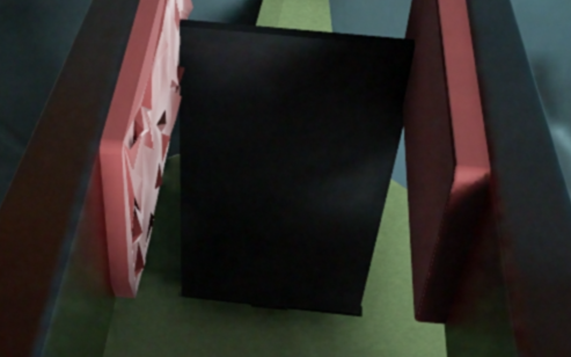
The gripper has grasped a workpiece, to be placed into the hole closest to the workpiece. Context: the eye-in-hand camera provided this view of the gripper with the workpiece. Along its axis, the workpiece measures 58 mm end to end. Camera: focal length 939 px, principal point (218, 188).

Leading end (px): (269, 304)
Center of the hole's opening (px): (270, 293)
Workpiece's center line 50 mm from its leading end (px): (295, 73)
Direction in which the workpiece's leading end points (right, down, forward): [-0.02, 0.67, 0.74]
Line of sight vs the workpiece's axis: 35°
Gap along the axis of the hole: 0.1 mm
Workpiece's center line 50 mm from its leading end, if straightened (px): (300, 69)
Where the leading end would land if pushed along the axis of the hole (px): (269, 304)
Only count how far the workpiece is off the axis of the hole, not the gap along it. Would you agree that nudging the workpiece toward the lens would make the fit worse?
Yes
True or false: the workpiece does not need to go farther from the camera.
False
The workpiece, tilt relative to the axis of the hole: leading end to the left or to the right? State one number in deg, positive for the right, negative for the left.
1
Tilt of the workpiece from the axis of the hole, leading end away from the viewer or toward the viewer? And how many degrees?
Away, 1°
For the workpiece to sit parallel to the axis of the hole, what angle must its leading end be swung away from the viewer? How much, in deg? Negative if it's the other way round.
-1
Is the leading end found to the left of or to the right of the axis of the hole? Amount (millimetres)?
0.0 mm
